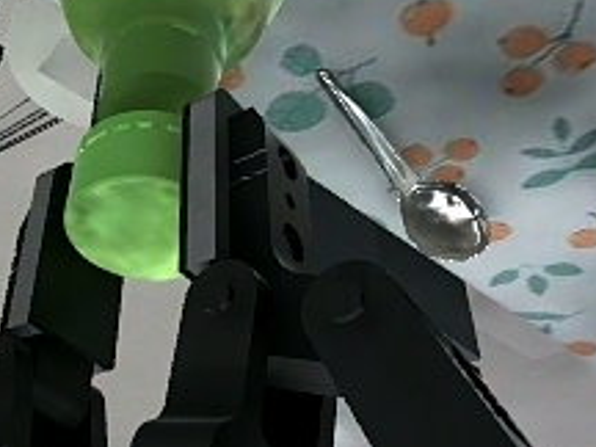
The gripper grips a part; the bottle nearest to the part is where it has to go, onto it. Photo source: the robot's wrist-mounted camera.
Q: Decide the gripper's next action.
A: Tilt the part's tail end 2 degrees right and 3 degrees farther from the camera, pivoting on its leading end. Shift the part 2.0 mm farther from the camera. Then slide it straight on.
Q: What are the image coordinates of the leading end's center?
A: (153, 167)
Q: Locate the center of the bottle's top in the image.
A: (157, 117)
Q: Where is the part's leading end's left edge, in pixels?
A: (75, 159)
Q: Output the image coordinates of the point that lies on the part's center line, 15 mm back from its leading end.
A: (144, 227)
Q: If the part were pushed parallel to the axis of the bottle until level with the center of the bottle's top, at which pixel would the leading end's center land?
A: (157, 110)
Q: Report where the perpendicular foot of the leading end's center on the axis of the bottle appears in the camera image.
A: (152, 174)
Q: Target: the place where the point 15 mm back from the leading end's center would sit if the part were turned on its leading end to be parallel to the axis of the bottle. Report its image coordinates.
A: (147, 230)
